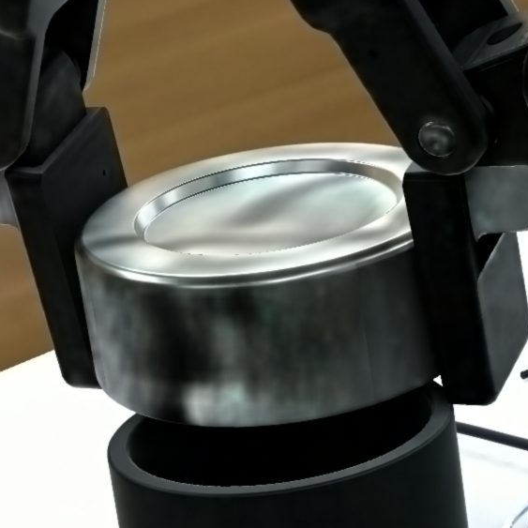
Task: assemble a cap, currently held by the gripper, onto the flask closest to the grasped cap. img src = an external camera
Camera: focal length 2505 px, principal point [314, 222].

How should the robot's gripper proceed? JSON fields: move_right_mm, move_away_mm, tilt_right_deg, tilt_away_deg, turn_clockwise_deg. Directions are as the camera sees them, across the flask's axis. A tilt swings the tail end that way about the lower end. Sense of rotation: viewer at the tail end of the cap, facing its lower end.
{"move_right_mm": -3.0, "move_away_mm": -17.6, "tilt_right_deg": 0, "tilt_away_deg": 3, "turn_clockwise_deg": 0}
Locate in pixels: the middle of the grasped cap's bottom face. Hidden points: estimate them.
[289, 345]
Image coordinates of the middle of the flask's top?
[279, 423]
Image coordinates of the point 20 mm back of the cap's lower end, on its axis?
[270, 217]
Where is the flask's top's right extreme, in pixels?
[453, 397]
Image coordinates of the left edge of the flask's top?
[104, 448]
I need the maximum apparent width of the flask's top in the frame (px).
350 px
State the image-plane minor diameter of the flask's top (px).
126 px
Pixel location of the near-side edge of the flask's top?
[288, 490]
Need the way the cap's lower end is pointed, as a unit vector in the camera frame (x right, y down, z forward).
[0.13, 0.93, 0.33]
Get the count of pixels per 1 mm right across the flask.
7.2
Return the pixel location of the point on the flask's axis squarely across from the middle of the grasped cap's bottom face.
[274, 389]
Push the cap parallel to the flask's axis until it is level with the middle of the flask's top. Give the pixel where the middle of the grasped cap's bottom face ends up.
[293, 377]
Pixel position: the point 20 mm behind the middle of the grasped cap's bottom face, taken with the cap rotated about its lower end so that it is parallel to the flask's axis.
[270, 214]
